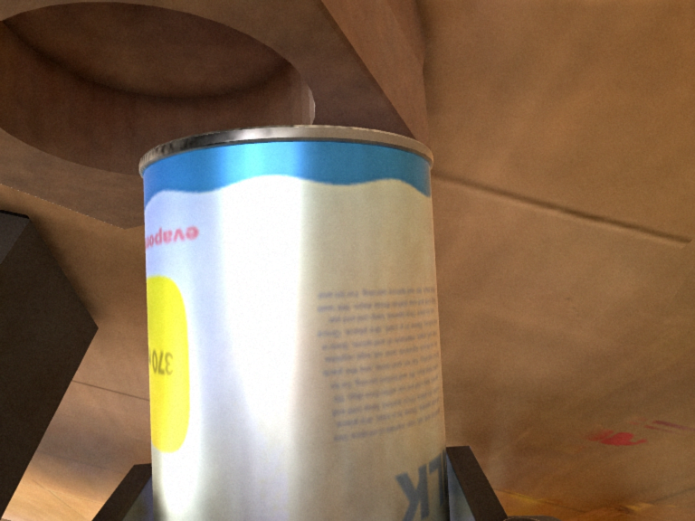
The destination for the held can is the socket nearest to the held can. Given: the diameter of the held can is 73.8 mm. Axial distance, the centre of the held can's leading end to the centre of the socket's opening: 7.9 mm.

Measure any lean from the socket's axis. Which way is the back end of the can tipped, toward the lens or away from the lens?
Away from the lens

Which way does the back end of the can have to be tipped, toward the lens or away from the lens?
Toward the lens

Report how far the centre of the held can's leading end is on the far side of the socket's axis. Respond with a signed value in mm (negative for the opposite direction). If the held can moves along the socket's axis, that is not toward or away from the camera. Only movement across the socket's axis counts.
10

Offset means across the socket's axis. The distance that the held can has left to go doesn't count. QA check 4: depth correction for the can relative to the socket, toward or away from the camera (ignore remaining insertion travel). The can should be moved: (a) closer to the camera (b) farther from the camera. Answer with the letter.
a

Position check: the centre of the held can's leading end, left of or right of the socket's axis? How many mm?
33 mm right

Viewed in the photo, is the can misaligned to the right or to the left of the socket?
Right

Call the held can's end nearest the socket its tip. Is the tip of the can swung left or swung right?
It's swung left.

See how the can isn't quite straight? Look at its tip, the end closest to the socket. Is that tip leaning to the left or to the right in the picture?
Left
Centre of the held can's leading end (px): (289, 165)
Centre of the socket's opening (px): (154, 113)
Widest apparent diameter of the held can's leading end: 294 px
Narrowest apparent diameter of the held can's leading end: 67 px
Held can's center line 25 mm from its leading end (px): (293, 261)
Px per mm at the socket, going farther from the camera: 2.2
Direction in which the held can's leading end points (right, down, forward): [-0.05, -1.00, 0.05]
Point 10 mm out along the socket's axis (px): (152, 152)
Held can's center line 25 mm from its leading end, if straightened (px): (292, 257)
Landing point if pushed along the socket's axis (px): (288, 138)
